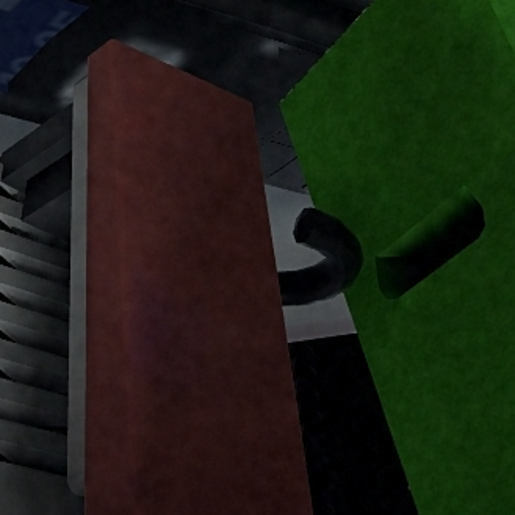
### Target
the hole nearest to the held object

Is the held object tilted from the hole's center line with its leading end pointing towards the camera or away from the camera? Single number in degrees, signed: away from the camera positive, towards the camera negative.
+7
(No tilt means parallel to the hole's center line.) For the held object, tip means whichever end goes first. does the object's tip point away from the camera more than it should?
yes
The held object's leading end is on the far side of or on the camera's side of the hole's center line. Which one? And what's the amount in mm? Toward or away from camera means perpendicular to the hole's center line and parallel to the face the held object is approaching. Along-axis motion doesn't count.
far side, 8.5 mm
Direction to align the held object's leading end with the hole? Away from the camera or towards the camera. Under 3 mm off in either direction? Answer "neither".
towards
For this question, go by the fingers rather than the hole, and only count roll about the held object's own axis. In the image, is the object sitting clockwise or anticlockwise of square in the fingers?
clockwise
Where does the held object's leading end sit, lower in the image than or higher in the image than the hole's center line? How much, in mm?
lower, 4.3 mm
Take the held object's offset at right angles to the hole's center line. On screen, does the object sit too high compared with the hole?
No
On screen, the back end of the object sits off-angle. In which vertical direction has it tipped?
Up
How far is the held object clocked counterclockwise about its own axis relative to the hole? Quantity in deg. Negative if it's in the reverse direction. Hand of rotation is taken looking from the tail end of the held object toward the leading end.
-4
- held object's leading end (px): (337, 287)
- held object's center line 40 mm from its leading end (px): (69, 155)
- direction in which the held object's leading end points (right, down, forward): [0.79, 0.45, 0.43]
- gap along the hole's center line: 7.0 mm
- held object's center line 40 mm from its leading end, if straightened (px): (29, 305)
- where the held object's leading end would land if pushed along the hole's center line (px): (384, 284)
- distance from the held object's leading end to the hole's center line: 9.5 mm
